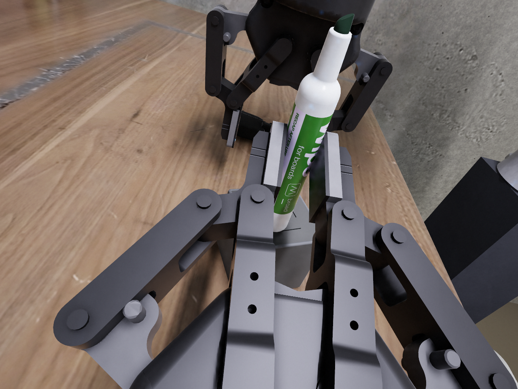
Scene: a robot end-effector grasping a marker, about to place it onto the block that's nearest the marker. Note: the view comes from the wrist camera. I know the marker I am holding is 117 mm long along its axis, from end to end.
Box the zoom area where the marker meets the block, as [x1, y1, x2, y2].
[150, 130, 390, 370]
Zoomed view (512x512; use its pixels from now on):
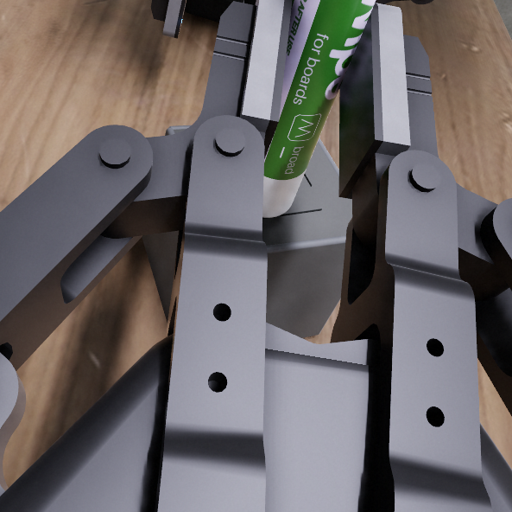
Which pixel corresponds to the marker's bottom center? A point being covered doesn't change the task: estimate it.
(262, 191)
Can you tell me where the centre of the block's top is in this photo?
(269, 179)
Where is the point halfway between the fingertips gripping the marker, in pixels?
(317, 46)
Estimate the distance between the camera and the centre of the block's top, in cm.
19.9 cm
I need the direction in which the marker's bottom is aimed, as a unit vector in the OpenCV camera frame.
[-0.17, 0.63, 0.76]
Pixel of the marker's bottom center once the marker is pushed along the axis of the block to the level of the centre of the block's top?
(257, 206)
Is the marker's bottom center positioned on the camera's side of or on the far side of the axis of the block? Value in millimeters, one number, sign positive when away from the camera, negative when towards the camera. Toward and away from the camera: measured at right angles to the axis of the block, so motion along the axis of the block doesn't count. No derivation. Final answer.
-13.4
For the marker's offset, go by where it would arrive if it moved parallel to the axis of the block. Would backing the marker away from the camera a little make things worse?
No
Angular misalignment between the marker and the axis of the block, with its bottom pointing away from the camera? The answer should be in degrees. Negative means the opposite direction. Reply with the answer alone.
10
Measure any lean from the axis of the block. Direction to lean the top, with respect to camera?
Away from the camera.
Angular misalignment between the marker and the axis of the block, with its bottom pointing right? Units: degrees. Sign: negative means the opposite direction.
1
